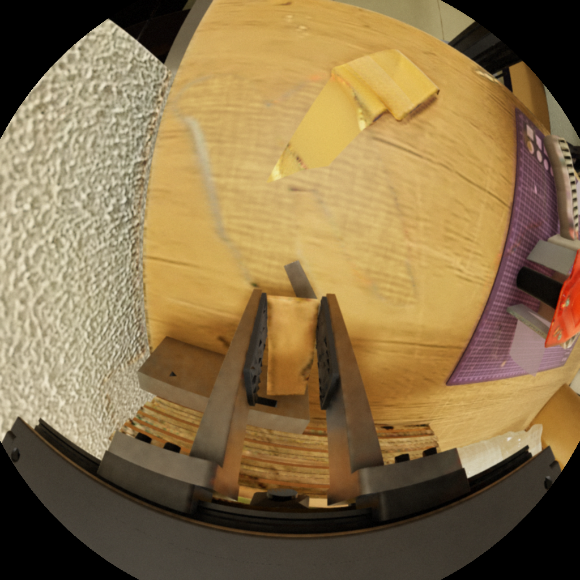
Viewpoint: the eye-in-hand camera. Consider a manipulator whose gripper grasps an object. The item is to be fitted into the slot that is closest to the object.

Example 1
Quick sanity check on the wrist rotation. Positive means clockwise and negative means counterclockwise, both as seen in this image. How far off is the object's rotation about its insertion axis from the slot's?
-7°
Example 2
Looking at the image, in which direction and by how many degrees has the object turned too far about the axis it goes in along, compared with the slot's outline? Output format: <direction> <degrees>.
counterclockwise 7
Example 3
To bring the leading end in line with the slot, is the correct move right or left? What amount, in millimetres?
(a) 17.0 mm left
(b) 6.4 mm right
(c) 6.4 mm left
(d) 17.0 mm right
a
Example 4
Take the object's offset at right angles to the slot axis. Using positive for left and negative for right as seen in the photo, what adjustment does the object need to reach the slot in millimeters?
+17.0 mm
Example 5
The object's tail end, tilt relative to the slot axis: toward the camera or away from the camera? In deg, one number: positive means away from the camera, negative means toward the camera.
-11
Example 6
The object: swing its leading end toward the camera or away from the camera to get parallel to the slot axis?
Toward
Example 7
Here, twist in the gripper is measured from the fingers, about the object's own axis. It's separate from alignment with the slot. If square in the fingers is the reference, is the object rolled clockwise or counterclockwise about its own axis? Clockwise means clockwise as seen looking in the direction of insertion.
Counterclockwise
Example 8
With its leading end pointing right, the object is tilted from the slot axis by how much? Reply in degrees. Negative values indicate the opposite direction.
10
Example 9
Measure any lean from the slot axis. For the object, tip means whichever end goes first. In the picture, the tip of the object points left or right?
right
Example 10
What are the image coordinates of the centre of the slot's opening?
(256, 399)
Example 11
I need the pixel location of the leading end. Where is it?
(285, 393)
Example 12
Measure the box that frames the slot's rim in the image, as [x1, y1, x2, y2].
[235, 391, 277, 407]
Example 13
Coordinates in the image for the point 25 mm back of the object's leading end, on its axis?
(288, 370)
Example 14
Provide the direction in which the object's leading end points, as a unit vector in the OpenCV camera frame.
[-0.07, 0.86, 0.50]
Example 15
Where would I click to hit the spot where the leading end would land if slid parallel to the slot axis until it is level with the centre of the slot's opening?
(281, 404)
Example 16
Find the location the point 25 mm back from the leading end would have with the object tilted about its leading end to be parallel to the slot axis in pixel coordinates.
(296, 367)
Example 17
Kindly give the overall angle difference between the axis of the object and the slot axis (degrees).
15
